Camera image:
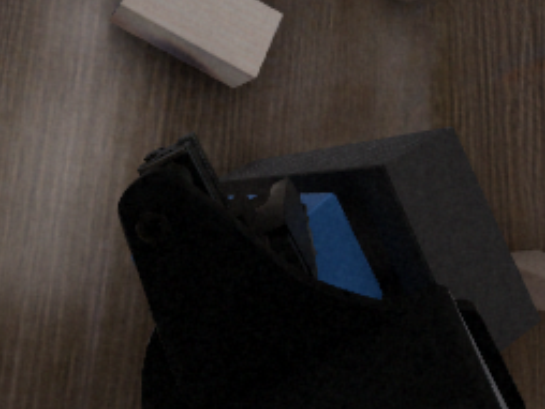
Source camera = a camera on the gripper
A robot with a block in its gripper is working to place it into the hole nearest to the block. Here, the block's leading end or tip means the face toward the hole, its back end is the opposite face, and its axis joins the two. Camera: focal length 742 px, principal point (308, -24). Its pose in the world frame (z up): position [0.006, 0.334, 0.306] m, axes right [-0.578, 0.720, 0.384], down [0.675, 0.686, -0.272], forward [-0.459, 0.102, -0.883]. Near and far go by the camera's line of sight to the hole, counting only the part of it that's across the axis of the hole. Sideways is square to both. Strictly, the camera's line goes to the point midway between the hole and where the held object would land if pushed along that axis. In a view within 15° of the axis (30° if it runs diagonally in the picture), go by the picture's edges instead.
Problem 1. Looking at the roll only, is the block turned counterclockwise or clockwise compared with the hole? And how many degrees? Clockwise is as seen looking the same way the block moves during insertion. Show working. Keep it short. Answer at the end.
Across its leading end, its midline runs from (263, 193) to (309, 286)
Matched to the hole, that would run from (260, 193) to (313, 286)
So it's rolled about 7° clockwise
Answer: clockwise, 7°

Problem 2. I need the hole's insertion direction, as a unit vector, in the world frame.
[-0.90, 0.43, 0.00]

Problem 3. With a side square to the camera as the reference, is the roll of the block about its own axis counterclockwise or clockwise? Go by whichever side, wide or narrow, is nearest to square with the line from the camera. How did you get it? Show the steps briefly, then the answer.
Across its leading end, its midline runs from (263, 193) to (309, 286)
Square to the camera, that would run from (253, 197) to (321, 284)
So it's rolled about 23° clockwise
Answer: clockwise

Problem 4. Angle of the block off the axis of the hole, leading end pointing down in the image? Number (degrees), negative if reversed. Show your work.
Leading end at (286, 240)
10 mm back along its center line: (261, 262)
If it were straight, that would be at (255, 257)
The difference has a component of 6.9 px down in the image
At about 3.88 px/mm, that's 6.9 / 3.88 = 1.8 mm
Its back end leans asin(1.8 / 10) = 10° that way, so its leading end points up in the image
Answer: -10

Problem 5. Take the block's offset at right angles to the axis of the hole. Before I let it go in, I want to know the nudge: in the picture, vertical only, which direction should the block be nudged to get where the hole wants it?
Down

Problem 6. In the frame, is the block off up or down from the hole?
up

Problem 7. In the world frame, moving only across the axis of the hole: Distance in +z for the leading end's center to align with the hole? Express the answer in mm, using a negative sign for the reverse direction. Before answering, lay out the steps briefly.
Move down in the image ≈ 9.2 mm, along [0.42, 0.88, 0.23]
Move away from the camera ≈ 2.5 mm, along [0.10, 0.20, -0.97]
z: 9.2 × 0.23 + 2.5 × -0.97 = -0.3 mm
Answer: -0.3

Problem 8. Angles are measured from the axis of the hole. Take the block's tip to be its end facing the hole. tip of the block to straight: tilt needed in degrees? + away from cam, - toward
-11°

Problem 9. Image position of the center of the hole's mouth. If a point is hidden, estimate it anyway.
(335, 251)

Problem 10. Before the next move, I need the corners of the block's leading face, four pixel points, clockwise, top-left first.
(206, 195), (334, 190), (386, 296), (248, 279)

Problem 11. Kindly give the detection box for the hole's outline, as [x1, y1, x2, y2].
[273, 196, 417, 322]

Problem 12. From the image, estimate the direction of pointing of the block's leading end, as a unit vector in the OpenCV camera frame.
[0.67, -0.36, 0.65]

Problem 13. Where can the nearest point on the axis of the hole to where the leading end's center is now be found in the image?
(300, 272)

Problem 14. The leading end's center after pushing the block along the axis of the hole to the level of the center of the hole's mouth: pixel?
(322, 220)
